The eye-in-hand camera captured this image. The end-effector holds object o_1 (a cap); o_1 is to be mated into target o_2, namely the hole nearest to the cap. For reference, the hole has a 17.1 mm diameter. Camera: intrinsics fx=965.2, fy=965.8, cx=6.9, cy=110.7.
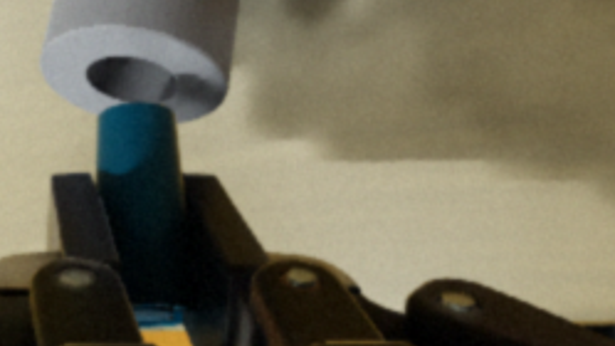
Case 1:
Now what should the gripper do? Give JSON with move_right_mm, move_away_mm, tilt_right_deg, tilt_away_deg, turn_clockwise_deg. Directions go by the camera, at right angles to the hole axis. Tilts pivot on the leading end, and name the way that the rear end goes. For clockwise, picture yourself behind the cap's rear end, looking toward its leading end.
{"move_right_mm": -1.9, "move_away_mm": 3.9, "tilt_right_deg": -11, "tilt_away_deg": -3, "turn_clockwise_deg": 0}
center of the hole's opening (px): [131, 80]
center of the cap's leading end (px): [136, 116]
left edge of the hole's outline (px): [85, 72]
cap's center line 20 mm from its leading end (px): [140, 226]
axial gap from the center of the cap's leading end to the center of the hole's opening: 9 mm
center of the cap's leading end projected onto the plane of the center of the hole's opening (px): [144, 72]
